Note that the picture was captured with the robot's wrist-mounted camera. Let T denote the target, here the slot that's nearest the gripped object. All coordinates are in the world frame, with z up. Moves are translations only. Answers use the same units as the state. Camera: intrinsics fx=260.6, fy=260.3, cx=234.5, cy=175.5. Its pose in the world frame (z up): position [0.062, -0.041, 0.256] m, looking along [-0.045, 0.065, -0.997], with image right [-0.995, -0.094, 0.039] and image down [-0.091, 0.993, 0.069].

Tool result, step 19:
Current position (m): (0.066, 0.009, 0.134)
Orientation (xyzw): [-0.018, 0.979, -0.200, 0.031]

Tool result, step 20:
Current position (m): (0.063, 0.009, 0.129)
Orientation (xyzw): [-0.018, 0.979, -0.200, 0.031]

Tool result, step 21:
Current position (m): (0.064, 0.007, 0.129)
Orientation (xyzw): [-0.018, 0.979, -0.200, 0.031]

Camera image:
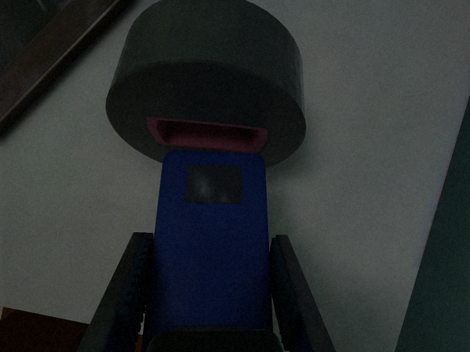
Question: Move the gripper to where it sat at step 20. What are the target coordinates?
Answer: (0.063, 0.009, 0.129)
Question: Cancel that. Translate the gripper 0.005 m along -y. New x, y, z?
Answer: (0.064, 0.002, 0.129)
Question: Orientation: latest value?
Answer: [-0.018, 0.979, -0.200, 0.031]
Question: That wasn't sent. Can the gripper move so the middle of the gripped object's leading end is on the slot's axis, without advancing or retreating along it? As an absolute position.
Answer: (0.069, 0.005, 0.133)
